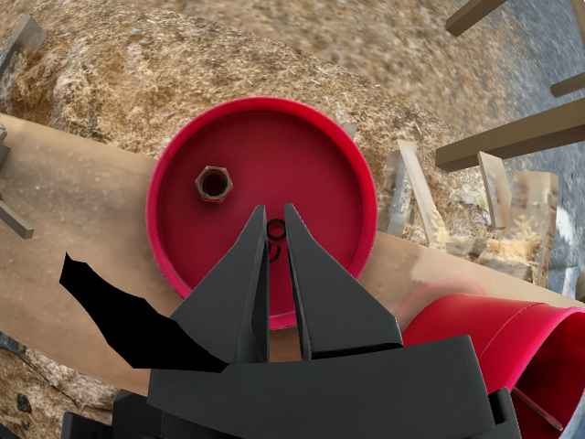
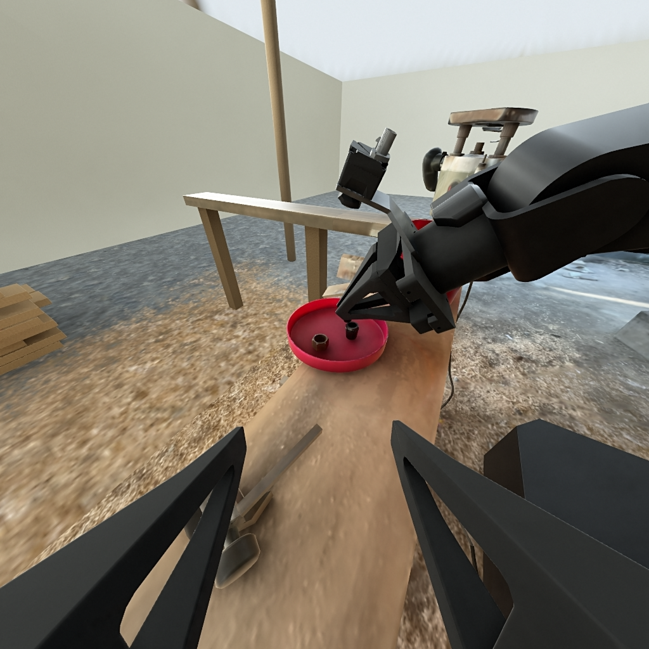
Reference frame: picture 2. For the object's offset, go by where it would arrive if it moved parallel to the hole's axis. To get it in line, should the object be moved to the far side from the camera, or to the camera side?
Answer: To the camera side, 5.8 mm.
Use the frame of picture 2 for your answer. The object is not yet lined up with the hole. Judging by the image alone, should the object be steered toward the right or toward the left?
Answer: Toward the right
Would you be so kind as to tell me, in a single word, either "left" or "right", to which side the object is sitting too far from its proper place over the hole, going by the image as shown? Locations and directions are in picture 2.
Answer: left
